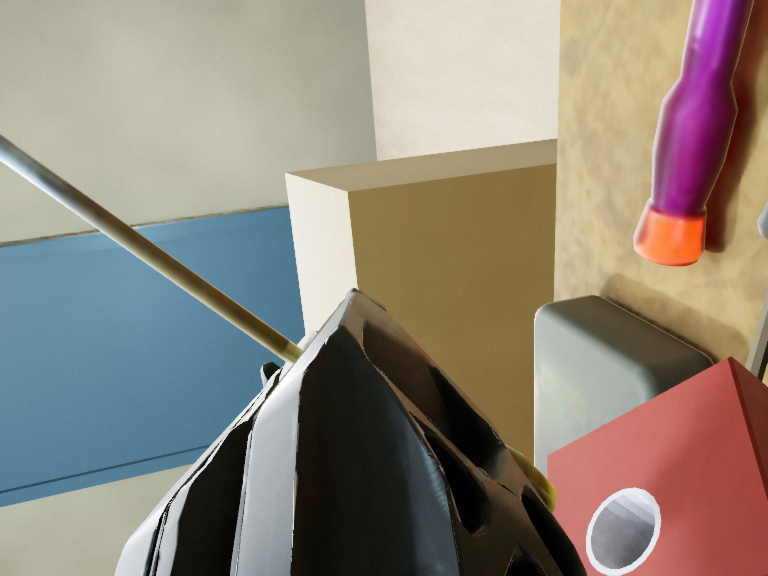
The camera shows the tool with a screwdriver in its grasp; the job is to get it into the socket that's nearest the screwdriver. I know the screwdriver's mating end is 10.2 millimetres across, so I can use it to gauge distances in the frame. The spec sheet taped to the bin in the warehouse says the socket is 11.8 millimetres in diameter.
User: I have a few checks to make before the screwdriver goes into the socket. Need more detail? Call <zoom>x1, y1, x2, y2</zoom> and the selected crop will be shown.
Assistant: <zoom>470, 356, 690, 576</zoom>
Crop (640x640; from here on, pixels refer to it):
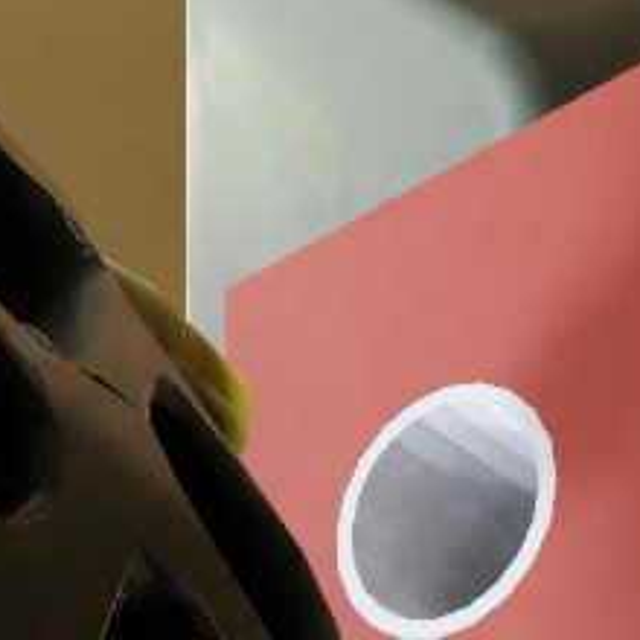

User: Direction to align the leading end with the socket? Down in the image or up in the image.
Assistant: Up

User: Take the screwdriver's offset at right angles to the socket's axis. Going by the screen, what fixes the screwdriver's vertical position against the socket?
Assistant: Bring it higher

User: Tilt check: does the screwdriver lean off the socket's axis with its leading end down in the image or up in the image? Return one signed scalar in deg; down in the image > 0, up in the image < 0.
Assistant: -1

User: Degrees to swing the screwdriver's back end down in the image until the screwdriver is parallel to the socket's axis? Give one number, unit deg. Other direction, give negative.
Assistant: -1

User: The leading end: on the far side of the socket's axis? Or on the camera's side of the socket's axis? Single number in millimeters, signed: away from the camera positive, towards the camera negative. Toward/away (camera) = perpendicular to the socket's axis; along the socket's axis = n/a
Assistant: -2

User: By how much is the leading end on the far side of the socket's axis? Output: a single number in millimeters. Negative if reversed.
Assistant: -2
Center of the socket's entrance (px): (441, 507)
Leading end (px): (189, 439)
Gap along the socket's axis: 16 mm
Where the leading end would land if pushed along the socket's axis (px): (421, 593)
